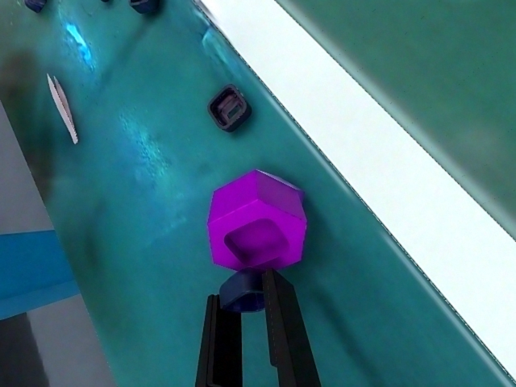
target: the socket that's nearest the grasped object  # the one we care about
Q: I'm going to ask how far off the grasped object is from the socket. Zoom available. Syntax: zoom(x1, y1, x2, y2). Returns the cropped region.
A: zoom(190, 200, 330, 340)
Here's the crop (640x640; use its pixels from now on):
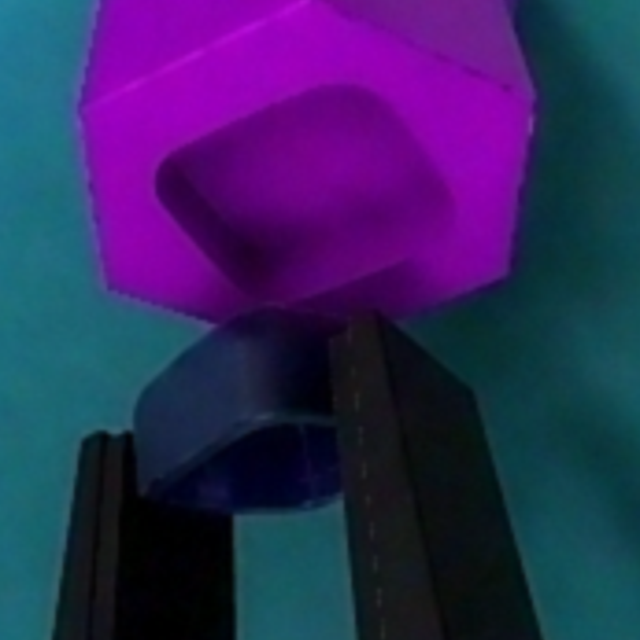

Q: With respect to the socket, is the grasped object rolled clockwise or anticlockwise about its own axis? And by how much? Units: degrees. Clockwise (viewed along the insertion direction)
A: Anticlockwise, 26.3°

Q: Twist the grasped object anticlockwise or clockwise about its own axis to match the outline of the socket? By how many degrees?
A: Clockwise, 26.3°

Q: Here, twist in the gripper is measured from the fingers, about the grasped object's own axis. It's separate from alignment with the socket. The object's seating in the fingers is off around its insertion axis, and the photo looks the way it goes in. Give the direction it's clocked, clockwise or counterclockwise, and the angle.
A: counterclockwise, 21.2°

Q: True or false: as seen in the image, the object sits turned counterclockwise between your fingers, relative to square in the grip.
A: True

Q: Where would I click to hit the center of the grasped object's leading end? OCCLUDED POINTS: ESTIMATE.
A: (270, 349)

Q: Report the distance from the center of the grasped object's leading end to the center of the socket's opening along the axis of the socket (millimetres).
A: 5.7 mm

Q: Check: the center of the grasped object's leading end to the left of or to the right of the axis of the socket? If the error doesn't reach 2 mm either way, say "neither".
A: Left

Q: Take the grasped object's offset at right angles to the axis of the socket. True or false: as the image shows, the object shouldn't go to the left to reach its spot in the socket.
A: True

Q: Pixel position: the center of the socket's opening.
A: (308, 201)

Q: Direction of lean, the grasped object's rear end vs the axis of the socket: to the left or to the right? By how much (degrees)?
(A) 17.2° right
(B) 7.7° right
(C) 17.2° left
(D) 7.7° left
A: B

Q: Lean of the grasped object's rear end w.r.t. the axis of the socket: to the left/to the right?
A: Right

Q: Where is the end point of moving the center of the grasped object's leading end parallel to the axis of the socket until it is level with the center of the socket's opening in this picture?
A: (270, 314)

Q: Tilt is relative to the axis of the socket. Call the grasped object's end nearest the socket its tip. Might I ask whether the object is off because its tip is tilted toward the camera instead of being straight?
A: Yes

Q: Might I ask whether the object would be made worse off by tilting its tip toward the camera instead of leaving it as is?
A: Yes

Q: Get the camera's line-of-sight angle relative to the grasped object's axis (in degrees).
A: 67.2°

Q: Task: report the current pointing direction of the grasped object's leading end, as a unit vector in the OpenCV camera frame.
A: [-0.18, -0.73, 0.66]

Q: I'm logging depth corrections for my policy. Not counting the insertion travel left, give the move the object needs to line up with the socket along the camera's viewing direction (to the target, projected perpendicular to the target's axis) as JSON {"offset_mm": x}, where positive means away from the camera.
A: {"offset_mm": -21.3}

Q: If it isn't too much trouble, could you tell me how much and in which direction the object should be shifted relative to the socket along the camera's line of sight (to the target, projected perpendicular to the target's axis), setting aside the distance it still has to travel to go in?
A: 21.3 mm toward the camera

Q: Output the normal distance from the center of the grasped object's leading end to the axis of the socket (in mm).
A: 22.0 mm
